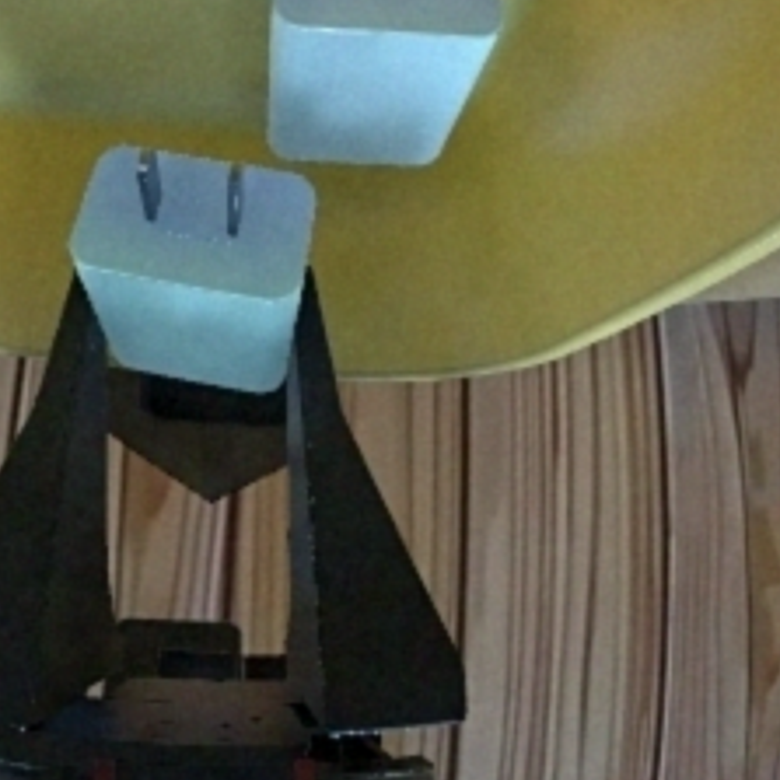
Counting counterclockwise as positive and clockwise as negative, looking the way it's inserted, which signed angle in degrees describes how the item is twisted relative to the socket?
-7°
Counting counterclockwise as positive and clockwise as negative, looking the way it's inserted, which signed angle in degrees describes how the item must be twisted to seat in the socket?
7°
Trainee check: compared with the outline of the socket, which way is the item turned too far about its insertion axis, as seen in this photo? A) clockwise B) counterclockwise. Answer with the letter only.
A
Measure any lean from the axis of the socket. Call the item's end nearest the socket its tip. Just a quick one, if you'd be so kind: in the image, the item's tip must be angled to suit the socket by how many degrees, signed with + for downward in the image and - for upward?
-10°
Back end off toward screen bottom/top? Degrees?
Toward screen top, 10°
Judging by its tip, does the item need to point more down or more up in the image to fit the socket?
up
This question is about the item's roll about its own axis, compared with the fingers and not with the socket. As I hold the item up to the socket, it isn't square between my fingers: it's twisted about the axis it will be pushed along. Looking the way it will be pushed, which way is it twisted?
Clockwise
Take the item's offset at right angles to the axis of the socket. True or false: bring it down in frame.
True
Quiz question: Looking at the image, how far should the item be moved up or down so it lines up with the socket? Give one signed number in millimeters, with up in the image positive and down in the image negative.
-2.3 mm
